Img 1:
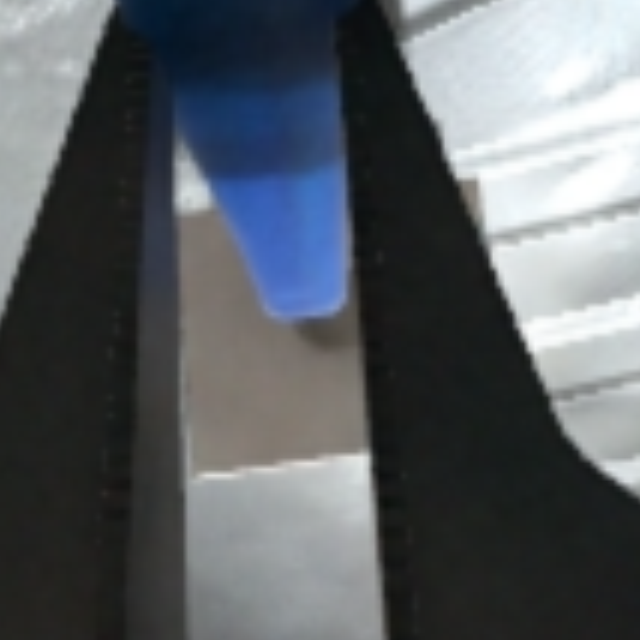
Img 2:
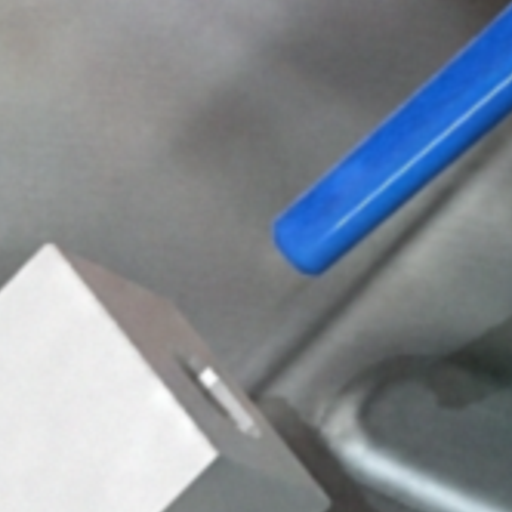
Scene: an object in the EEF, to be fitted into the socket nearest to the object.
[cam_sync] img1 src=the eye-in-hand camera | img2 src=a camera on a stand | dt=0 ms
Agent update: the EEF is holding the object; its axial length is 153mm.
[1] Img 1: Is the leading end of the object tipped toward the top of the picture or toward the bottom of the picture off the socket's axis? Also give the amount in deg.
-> down, 7°
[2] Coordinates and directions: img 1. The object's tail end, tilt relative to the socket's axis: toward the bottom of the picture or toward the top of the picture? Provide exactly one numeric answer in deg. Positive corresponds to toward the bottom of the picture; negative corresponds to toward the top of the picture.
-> -7
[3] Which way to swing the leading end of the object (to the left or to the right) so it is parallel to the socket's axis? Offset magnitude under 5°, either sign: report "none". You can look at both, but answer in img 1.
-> none
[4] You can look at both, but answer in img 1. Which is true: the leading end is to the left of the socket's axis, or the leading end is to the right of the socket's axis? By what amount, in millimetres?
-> left, 5.2 mm
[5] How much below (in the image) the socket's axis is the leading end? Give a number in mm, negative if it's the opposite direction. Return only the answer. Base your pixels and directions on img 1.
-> 1.4
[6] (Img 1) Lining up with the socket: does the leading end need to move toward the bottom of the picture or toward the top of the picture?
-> up
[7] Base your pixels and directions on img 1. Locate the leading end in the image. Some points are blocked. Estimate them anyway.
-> (304, 293)
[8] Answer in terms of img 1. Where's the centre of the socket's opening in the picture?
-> (355, 294)
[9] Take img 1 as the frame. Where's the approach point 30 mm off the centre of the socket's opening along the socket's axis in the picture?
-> (354, 266)
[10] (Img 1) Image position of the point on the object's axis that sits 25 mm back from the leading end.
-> (291, 233)
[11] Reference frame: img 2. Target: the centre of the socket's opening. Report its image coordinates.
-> (213, 390)
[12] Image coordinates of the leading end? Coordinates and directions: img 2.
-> (287, 258)
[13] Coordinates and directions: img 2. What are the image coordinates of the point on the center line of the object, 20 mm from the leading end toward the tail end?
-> (412, 146)
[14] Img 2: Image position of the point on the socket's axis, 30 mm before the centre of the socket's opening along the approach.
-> (389, 214)
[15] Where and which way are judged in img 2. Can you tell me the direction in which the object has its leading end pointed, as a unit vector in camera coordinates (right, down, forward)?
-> [-0.75, 0.66, 0.03]
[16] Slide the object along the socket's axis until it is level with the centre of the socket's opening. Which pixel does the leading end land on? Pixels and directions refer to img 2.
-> (187, 358)
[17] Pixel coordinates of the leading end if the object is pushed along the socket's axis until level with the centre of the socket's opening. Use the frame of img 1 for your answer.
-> (310, 306)
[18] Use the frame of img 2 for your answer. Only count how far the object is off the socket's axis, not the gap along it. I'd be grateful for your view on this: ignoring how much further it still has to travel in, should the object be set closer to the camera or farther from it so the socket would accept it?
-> closer
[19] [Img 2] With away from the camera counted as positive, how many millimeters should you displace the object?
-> -2.0 mm
